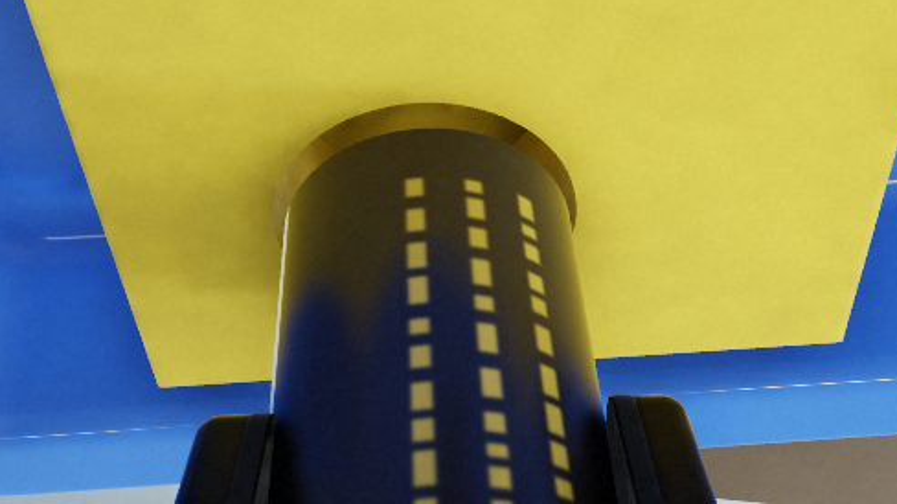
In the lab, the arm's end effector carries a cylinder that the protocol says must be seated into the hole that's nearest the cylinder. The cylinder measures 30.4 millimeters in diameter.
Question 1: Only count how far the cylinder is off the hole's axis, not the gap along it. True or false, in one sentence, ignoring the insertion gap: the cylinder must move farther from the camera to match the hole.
True, it must move farther from the camera.
